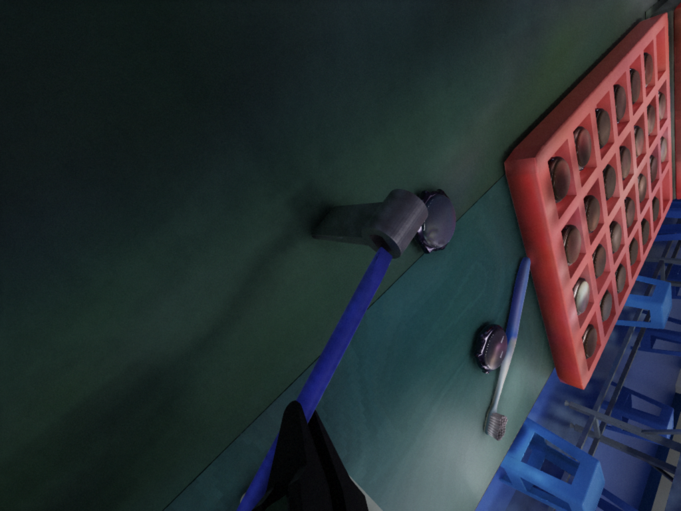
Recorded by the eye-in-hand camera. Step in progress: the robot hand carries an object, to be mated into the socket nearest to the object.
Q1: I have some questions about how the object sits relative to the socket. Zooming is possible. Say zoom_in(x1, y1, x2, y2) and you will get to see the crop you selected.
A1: zoom_in(330, 210, 430, 310)
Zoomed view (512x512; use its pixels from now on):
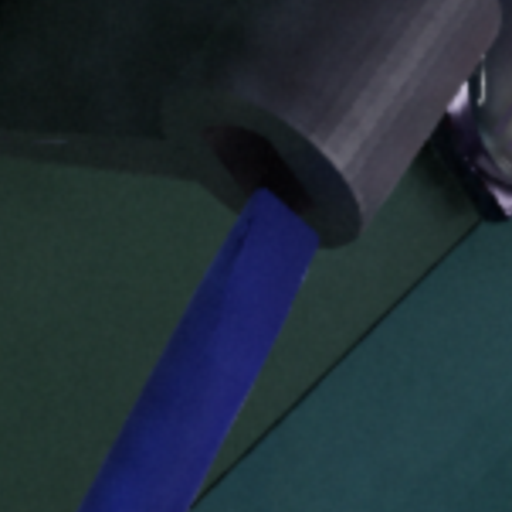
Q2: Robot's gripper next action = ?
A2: Swing the object's back end 6.9 degrees left and 2.2 degrees towards the camera, pivoting on its leading end. Move the object 4.6 mm left and 2.8 mm away from the camera. Then guide it straight in.
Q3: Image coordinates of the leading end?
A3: (290, 211)
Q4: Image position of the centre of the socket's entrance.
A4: (258, 170)
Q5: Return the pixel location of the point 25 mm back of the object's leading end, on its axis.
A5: (164, 449)
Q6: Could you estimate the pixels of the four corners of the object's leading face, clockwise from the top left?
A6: (255, 184), (264, 184), (324, 237), (315, 237)
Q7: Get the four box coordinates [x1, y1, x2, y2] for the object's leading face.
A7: [255, 184, 324, 237]
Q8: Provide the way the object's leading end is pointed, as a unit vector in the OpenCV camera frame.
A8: [0.48, -0.82, 0.31]
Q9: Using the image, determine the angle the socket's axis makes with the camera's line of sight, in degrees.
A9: 64.3 degrees
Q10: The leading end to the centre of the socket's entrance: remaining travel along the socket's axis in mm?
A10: 2.9 mm
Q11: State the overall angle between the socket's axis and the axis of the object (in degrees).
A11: 7.2 degrees
